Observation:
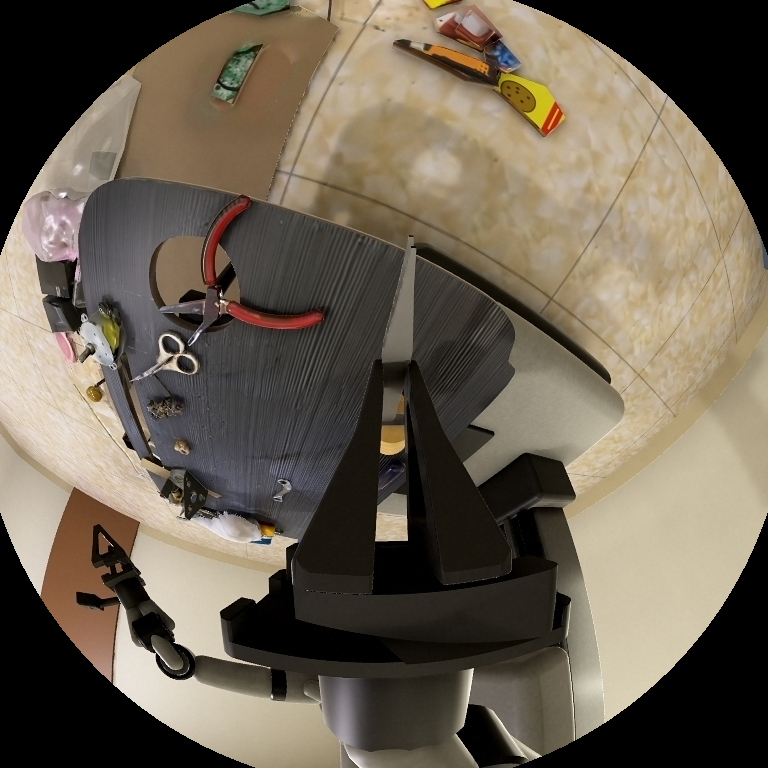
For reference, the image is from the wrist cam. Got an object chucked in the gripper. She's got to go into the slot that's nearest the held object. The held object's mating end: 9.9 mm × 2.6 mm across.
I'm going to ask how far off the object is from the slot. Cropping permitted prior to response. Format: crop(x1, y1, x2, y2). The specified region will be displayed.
crop(340, 370, 440, 470)
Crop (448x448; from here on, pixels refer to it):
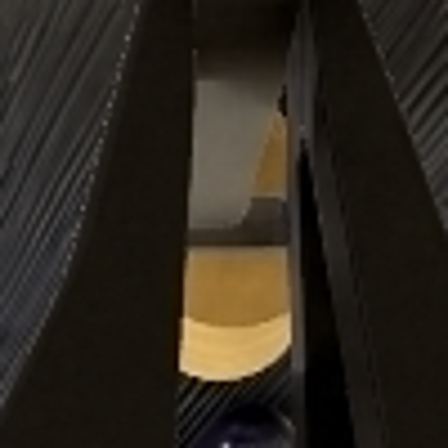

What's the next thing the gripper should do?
Swing the object's rear end 4 deg toward the camera, pivoting on its leading end. Move the object 2.8 mm right. Then guide it straight in.

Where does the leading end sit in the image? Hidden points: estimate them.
(211, 217)

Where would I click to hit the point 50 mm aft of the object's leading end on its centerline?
(237, 31)

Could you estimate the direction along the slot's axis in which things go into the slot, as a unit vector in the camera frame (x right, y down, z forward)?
[-0.02, 0.39, 0.92]

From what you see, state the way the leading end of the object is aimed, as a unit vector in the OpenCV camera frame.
[-0.04, 0.46, 0.89]

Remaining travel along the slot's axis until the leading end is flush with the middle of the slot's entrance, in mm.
0.5 mm

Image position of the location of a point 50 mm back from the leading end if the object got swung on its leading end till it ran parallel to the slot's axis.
(228, 68)

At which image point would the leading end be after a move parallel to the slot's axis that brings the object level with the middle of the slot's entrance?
(210, 218)
